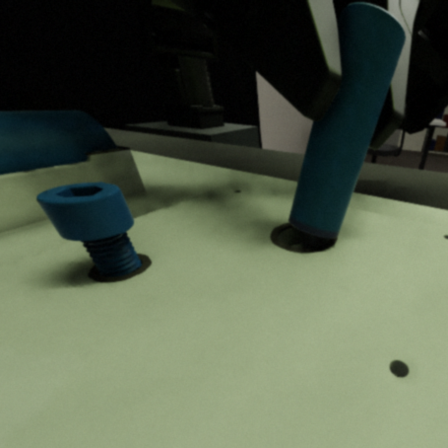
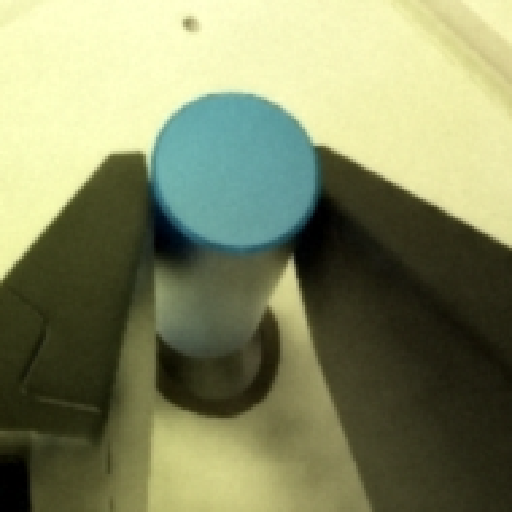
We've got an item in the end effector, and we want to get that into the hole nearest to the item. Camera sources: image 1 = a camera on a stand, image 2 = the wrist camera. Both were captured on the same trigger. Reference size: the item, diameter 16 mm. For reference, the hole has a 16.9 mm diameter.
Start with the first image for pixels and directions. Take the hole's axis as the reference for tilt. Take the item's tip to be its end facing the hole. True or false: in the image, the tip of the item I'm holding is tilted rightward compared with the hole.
False
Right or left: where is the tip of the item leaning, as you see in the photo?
left
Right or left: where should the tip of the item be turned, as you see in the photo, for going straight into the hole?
right
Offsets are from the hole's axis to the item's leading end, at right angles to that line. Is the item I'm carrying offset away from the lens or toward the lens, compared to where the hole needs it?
It's offset toward the lens.
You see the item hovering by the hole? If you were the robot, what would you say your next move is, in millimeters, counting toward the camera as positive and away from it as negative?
-2.7 mm
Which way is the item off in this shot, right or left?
It's off to the right.
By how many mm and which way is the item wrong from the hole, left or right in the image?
2.9 mm right
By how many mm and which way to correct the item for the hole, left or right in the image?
2.9 mm left
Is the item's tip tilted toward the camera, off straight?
Yes.
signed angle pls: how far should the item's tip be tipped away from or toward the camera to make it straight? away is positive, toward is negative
+12°
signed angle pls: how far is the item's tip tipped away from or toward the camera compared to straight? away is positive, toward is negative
-12°
